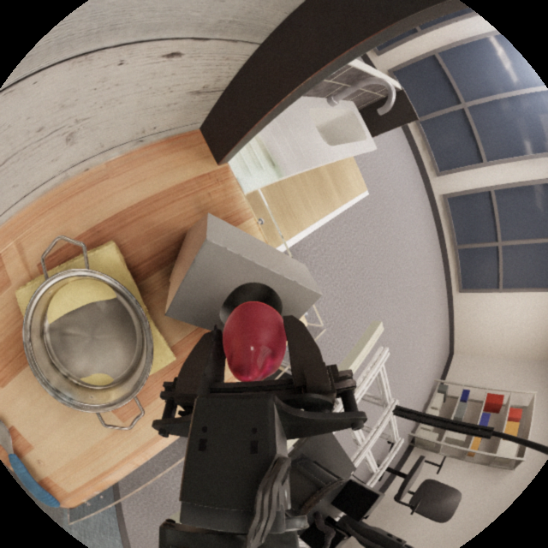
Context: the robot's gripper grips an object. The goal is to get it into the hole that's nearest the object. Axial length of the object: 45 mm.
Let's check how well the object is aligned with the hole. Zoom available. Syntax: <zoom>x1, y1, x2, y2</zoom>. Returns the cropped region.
<zoom>170, 250, 320, 400</zoom>
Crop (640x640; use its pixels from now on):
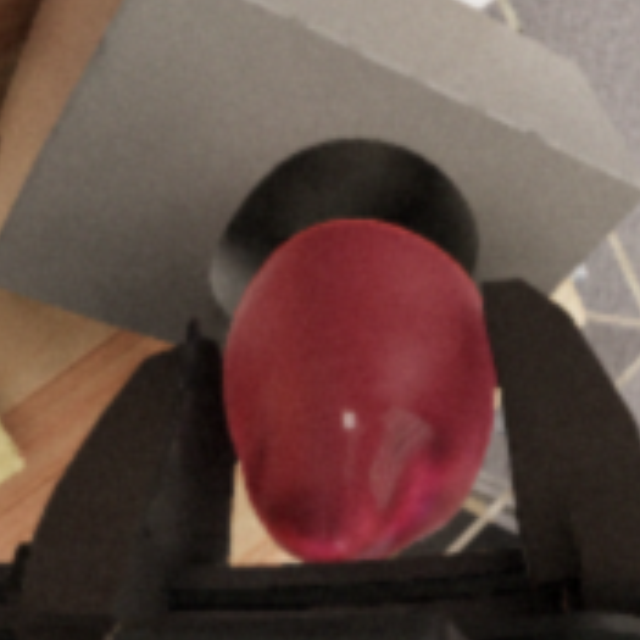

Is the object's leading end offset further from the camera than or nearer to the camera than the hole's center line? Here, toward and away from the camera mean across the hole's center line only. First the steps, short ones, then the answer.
Leading end at (360, 328), hole at (346, 253)
Gap along the axis ≈ 10.8 mm
Pushed straight in, it lands at (349, 279)
Its miss has a component of 26.3 px further from the camera
Scale that way ≈ 4.31 px/mm
Offset = 26.3 / 4.31 = 6.1 mm
=> Further

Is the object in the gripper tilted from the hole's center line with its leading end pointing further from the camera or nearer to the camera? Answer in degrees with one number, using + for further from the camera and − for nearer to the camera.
7

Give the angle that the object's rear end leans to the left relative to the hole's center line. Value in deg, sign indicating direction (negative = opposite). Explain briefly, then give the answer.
Leading end at (360, 328)
30 mm back along its center line: (354, 483)
If it were straight, that would be at (400, 491)
The difference has a component of 42.3 px to the left
At about 7.46 px/mm, that's 42.3 / 7.46 = 5.7 mm
Its rear end leans asin(5.7 / 30) = 11° that way, so its leading end points to the right
=> 11
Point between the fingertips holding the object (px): (357, 369)
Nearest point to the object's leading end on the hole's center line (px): (358, 302)
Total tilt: 13 degrees
